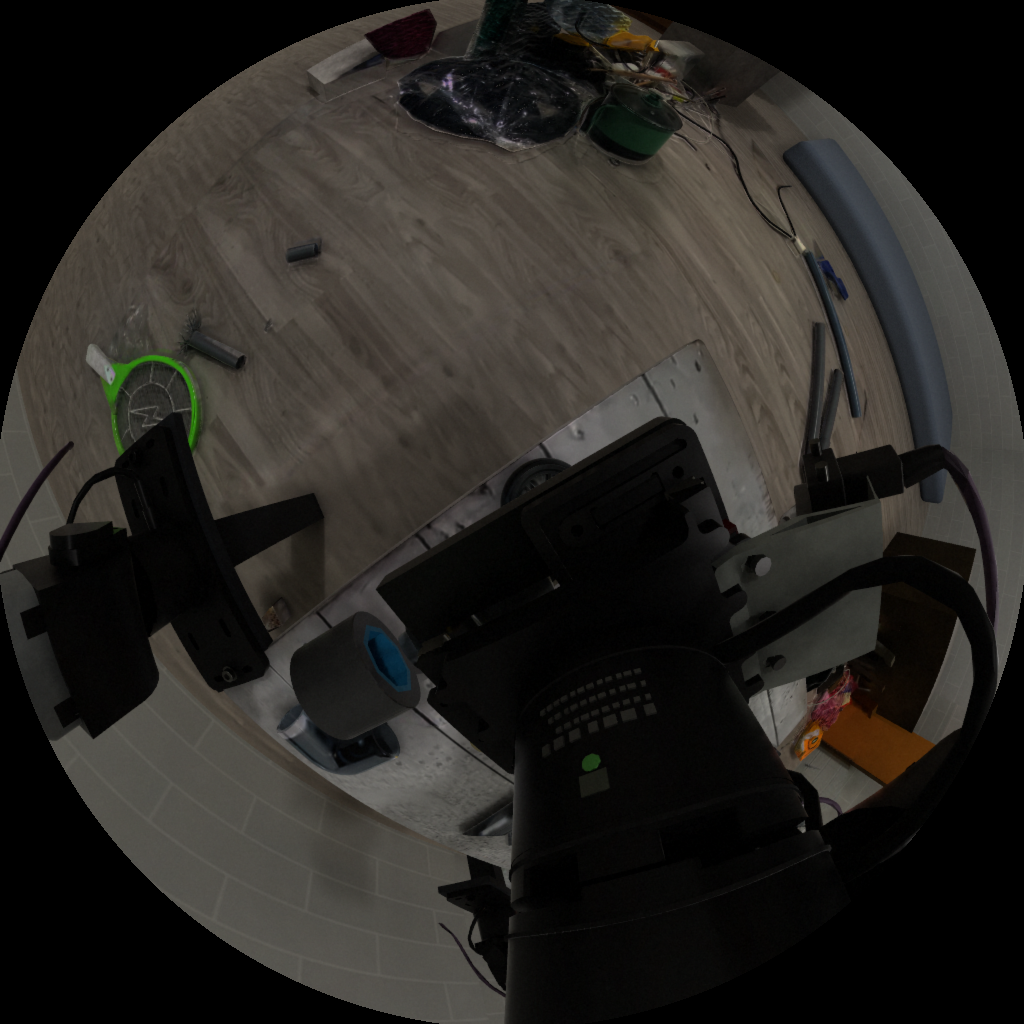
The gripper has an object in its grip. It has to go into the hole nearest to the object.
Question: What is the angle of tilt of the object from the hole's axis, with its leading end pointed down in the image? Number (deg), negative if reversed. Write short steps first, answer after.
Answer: Leading end at (411, 652)
10 mm back along its center line: (427, 641)
If it were straight, that would be at (428, 643)
The difference has a component of 1.6 px up in the image
At about 2.04 px/mm, that's 1.6 / 2.04 = 0.8 mm
Its tail end leans asin(0.8 / 10) = 5° that way, so its leading end points down in the image
Final answer: 5

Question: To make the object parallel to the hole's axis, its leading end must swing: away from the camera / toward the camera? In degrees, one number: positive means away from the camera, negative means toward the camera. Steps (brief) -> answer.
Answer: Leading end at (411, 652)
10 mm back along its center line: (427, 641)
If it were straight, that would be at (428, 643)
The difference has a component of 0.2 px away from the camera
At about 0.54 px/mm, that's 0.2 / 0.54 = 0.4 mm
Its tail end leans asin(0.4 / 10) = 2° that way, so its leading end points toward the camera
Final answer: 2

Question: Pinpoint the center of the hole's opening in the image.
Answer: (388, 658)

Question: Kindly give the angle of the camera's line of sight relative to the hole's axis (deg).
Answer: 68°

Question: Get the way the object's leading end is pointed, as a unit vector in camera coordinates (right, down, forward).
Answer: [-0.79, 0.58, -0.17]

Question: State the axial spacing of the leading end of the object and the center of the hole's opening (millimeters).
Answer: 12.3 mm

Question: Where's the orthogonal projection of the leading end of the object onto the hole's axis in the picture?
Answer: (407, 647)

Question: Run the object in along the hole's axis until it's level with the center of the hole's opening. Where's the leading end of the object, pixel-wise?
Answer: (392, 663)
